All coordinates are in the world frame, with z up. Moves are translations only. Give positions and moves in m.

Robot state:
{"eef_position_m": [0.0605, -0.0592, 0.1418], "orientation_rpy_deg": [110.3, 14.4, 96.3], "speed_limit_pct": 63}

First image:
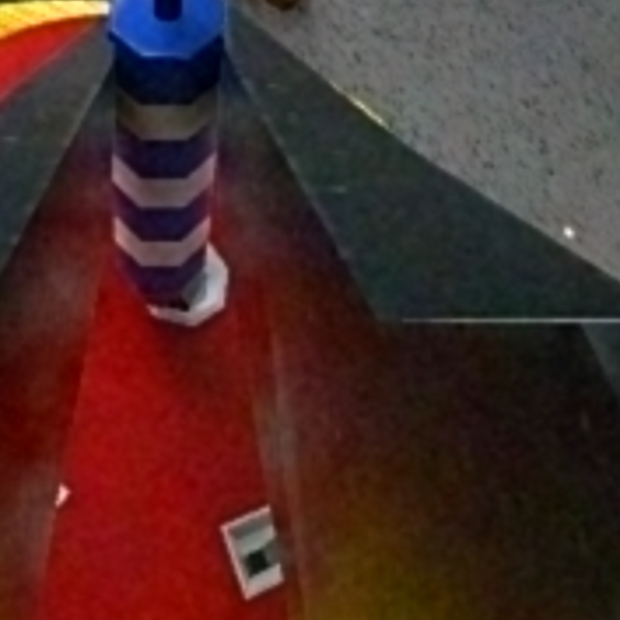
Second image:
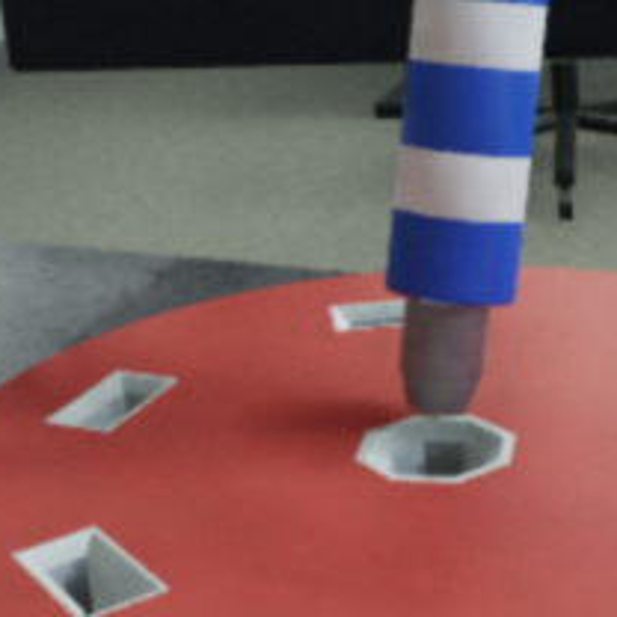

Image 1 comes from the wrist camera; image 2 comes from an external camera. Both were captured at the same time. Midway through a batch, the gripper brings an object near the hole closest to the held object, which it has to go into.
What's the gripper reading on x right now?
0.0605 m
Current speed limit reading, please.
63%
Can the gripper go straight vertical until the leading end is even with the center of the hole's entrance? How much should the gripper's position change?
[0.0000, 0.0000, -0.0017]
